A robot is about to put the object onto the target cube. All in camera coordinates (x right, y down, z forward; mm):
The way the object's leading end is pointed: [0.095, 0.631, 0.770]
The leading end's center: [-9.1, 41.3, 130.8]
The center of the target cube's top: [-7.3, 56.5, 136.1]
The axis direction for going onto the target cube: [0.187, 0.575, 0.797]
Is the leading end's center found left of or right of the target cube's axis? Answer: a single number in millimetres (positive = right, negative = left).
0.7

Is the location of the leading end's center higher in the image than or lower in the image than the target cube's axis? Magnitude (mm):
higher, 9.2 mm

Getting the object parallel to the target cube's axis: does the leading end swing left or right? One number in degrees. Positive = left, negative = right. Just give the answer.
-5.3

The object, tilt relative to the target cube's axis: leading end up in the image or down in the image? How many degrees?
down, 3.5 degrees
